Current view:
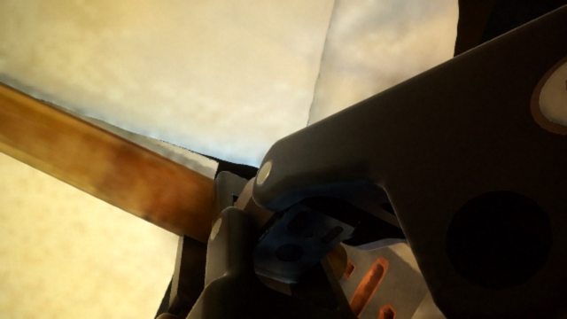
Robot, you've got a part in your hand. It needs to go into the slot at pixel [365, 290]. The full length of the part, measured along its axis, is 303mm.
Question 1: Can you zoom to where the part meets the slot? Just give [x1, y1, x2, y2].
[120, 29, 410, 319]
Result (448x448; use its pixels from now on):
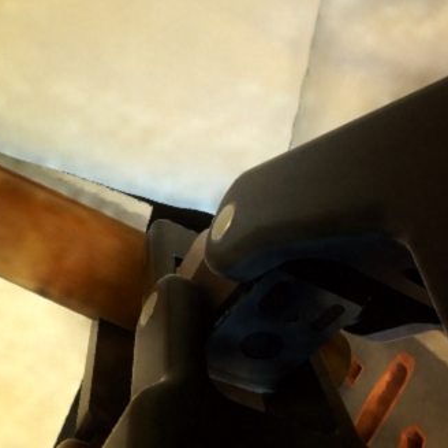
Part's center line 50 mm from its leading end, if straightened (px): (167, 300)
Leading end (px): (337, 376)
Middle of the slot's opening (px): (378, 404)
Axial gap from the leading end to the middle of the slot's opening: 9.3 mm

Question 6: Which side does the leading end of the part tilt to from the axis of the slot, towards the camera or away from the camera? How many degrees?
Towards, 0.3 deg
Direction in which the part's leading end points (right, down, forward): [0.84, 0.46, 0.27]
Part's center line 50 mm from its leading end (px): (167, 298)
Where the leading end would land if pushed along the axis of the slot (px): (365, 389)

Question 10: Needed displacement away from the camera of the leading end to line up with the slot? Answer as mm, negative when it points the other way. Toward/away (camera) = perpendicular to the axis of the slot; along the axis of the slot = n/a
-6.9
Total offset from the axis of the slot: 7.2 mm
